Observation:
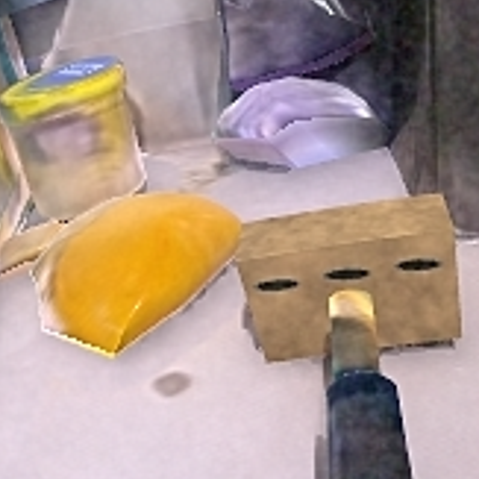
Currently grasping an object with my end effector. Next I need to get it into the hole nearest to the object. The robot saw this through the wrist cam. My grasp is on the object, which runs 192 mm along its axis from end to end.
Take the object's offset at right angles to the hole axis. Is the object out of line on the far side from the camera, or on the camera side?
On the camera side, 5 mm.
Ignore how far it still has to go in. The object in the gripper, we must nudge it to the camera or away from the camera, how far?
Away from the camera, 5 mm.
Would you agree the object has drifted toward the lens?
Yes
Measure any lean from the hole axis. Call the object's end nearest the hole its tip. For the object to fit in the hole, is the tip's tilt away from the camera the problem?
Yes
